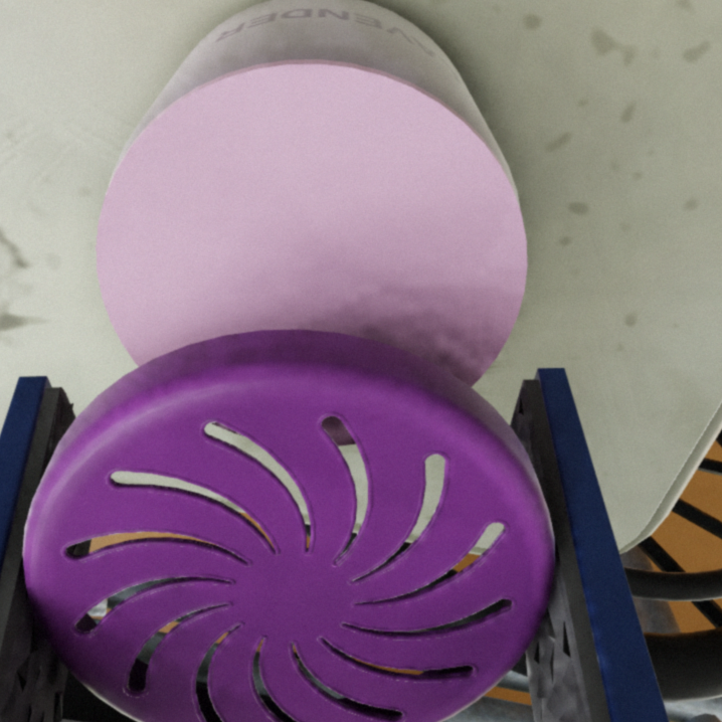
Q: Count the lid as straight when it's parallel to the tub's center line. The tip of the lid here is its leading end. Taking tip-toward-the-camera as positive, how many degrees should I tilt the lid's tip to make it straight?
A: 3 degrees
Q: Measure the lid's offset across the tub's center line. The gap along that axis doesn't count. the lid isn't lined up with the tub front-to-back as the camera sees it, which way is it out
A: back, away from the camera
